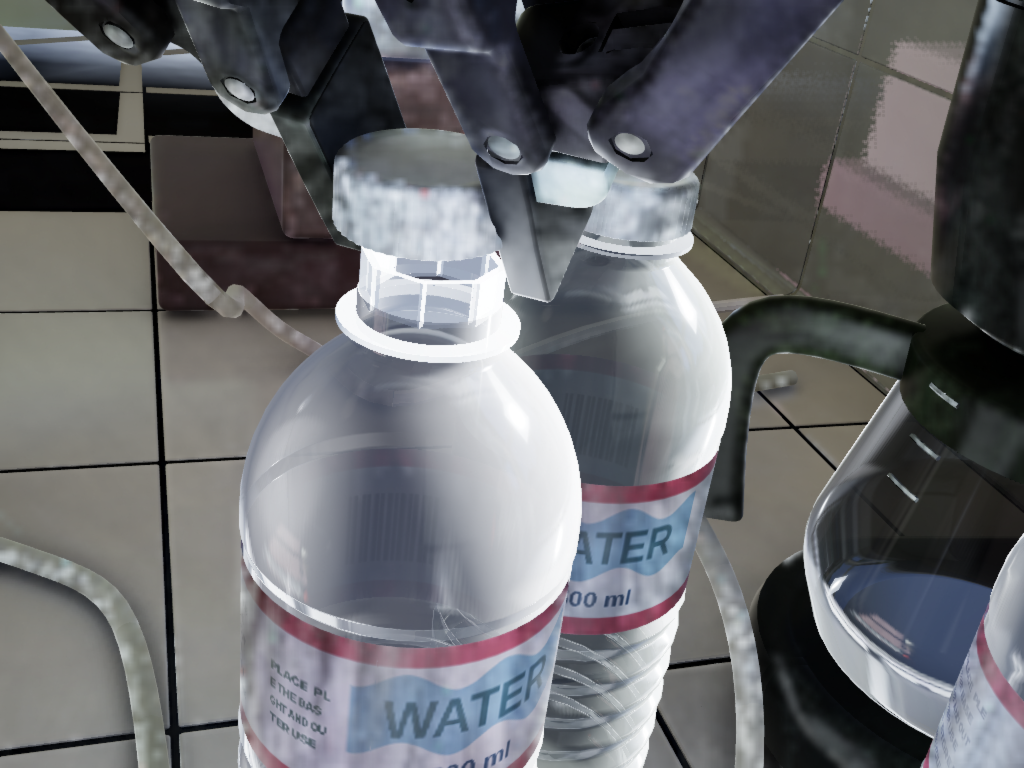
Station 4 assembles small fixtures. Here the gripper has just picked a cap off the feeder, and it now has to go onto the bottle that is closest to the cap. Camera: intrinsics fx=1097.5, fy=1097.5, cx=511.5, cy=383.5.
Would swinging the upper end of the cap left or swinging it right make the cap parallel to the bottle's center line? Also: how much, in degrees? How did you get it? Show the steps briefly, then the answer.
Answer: Leading end at [425, 223]
10 mm back along its center line: [429, 164]
If it were straight, that would be at [430, 163]
The difference has a component of 1.5 px left
At about 6.36 px/mm, that's 1.5 / 6.36 = 0.2 mm
Its upper end leans asin(0.2 / 10) = 1° that way, so its leading end points right
So: Right, 1 degree

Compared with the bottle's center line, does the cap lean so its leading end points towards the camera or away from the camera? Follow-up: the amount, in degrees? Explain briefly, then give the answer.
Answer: If it were straight, the cap would be seen about 70° from end-on
It's seen about 67° from end-on
Its upper end leans 70 - 67 = 3° towards the camera, so its leading end points away from the camera
So: Away, 3 degrees

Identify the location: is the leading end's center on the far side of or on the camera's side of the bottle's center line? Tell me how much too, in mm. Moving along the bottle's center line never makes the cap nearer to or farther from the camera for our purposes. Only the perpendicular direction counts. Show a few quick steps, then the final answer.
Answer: Leading end at [425, 223], bottle at [434, 256]
Gap along the axis ≈ 6.9 mm
Pushed straight on, it lands at [422, 262]
Its miss has a component of 7.2 px towards the camera
Scale that way ≈ 2.21 px/mm
Offset = 7.2 / 2.21 = 3.3 mm
So: Camera's side, 3.3 mm

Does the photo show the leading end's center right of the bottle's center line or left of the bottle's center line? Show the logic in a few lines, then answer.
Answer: Leading end at [425, 223], bottle at [434, 256]
Gap along the axis ≈ 6.9 mm
Pushed straight on, it lands at [422, 262]
Its miss has a component of 11.4 px left
Scale that way ≈ 6.02 px/mm
Offset = 11.4 / 6.02 = 1.9 mm
So: Left
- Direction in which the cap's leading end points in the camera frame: [-0.10, 0.85, 0.51]
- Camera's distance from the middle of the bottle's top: 18.6 cm
